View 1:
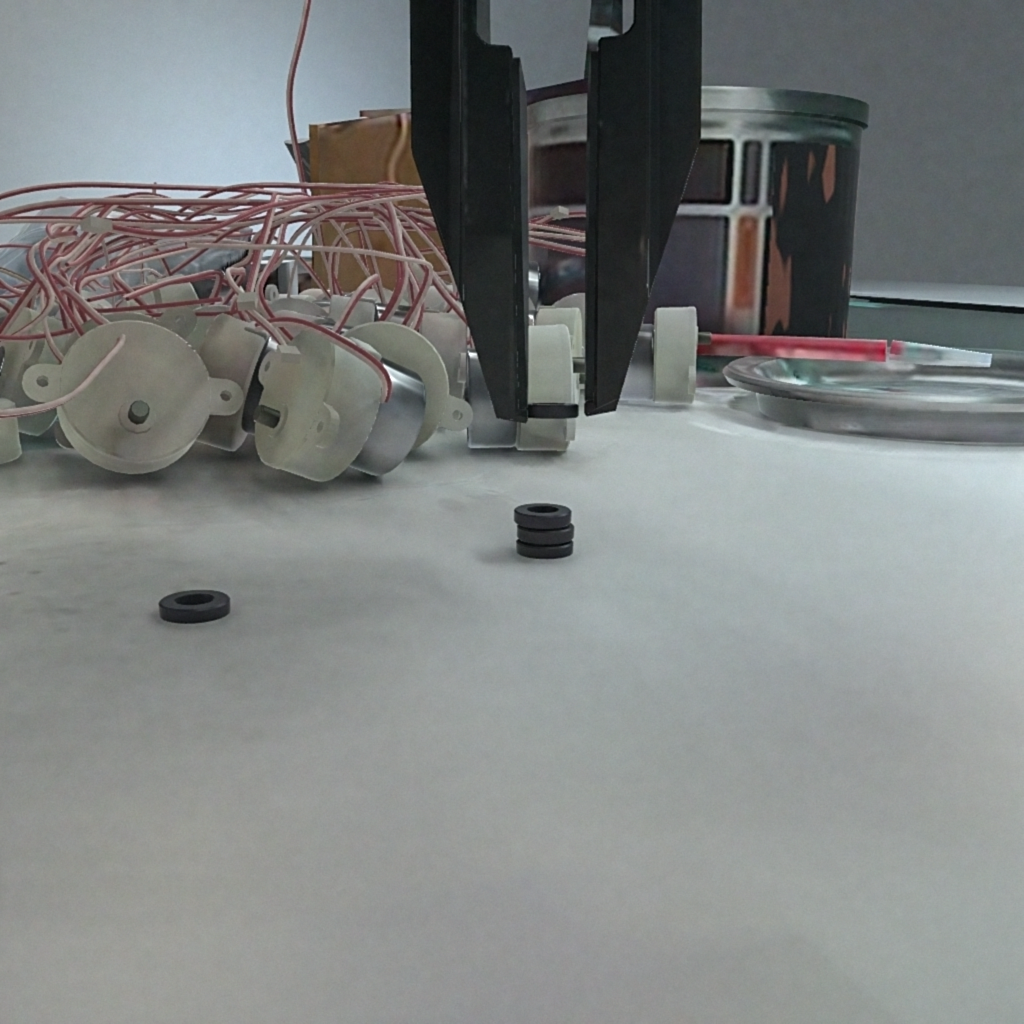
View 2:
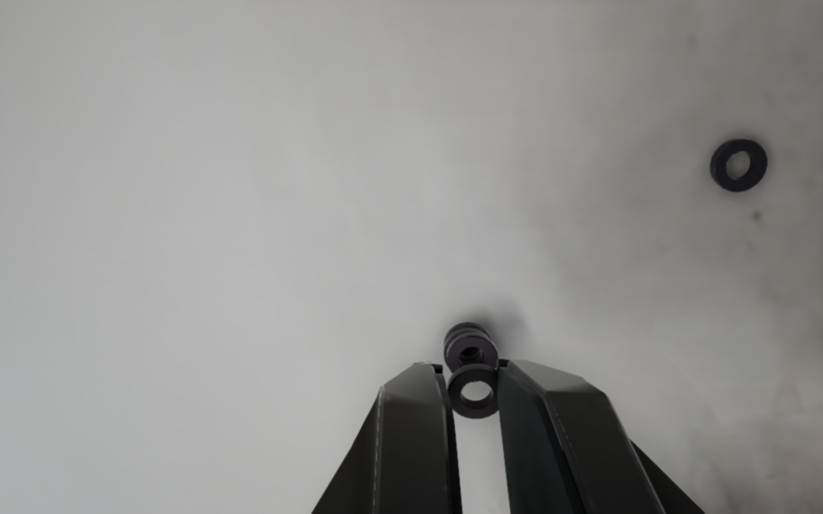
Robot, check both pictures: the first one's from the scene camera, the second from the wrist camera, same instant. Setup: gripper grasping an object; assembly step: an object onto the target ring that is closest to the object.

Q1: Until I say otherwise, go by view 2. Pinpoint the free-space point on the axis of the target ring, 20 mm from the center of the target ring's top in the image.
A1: (482, 415)
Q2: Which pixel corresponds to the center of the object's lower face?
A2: (475, 387)
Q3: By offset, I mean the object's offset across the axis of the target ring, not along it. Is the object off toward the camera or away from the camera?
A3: toward the camera
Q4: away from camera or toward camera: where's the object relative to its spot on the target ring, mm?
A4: toward camera, 2.5 mm
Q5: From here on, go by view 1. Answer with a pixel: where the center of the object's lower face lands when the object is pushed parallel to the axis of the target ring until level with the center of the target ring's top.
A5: (547, 512)
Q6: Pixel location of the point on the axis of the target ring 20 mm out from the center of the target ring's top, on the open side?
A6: (544, 386)
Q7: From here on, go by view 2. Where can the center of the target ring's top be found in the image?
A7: (472, 359)
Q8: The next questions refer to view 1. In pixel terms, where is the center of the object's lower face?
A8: (548, 417)
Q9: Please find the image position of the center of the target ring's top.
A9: (542, 509)
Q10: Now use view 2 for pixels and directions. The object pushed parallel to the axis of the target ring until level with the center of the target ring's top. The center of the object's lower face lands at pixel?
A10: (469, 348)
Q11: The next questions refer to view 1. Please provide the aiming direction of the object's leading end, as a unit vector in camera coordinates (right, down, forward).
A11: [-0.01, 0.99, 0.13]
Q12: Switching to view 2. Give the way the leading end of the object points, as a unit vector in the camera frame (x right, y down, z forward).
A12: [0.01, -0.37, 0.93]
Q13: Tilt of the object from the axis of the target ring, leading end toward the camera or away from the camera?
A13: Toward
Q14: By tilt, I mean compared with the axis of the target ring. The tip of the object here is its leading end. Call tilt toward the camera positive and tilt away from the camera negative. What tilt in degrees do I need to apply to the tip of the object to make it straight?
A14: -5.3°
